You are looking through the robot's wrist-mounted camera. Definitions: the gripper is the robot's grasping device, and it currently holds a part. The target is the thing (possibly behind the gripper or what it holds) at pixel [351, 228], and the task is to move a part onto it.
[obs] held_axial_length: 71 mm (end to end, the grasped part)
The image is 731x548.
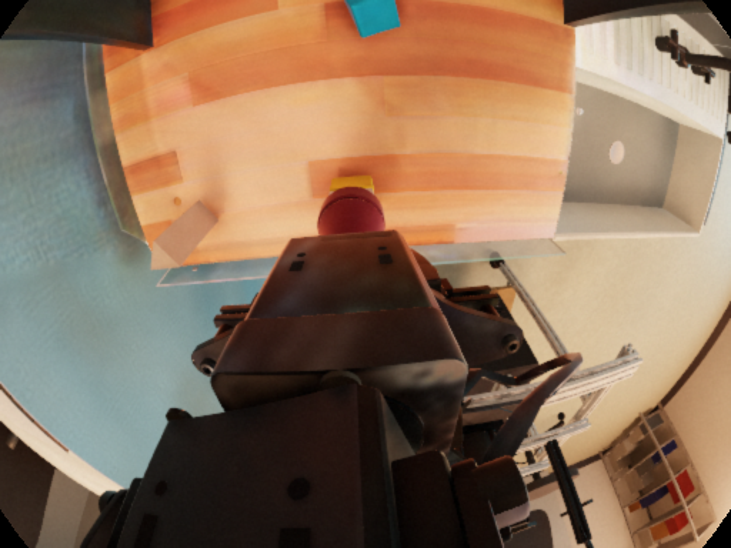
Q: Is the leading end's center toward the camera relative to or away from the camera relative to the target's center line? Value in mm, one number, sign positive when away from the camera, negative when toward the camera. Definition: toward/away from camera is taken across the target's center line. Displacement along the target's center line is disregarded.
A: 0.2
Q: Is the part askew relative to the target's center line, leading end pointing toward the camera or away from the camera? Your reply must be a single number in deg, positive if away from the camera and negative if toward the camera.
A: 2
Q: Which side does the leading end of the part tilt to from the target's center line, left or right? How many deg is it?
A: Left, 1°
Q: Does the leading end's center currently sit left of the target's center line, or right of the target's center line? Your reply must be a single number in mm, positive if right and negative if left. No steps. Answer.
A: 0.2
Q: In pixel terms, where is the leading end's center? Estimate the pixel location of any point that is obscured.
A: [351, 229]
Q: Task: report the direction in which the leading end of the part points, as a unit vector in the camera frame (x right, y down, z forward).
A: [-0.05, -0.53, 0.85]
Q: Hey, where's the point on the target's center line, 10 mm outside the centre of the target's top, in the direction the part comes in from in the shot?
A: [351, 235]
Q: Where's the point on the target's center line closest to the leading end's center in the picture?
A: [351, 228]
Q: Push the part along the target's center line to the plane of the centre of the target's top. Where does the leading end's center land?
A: [351, 228]
